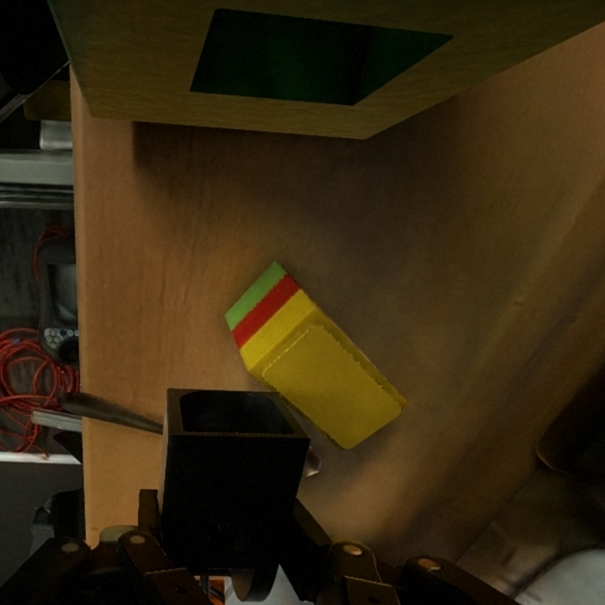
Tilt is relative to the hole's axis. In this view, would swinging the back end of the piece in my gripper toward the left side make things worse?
No

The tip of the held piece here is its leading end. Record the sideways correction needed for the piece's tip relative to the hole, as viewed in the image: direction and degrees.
Right, 1.6°

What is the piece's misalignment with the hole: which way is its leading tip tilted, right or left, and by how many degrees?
Left, 1.6 degrees

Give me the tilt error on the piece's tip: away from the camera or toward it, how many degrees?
Toward the camera, 3.0°

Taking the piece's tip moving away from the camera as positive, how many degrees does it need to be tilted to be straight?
3.0°

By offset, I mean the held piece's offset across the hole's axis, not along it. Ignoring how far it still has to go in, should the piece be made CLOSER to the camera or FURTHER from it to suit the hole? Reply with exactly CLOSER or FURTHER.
CLOSER

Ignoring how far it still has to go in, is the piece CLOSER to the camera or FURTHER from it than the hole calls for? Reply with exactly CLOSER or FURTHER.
FURTHER

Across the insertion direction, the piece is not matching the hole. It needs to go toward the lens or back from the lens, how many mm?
Toward the lens, 14 mm.

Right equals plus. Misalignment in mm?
-1 mm

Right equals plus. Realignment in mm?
1 mm
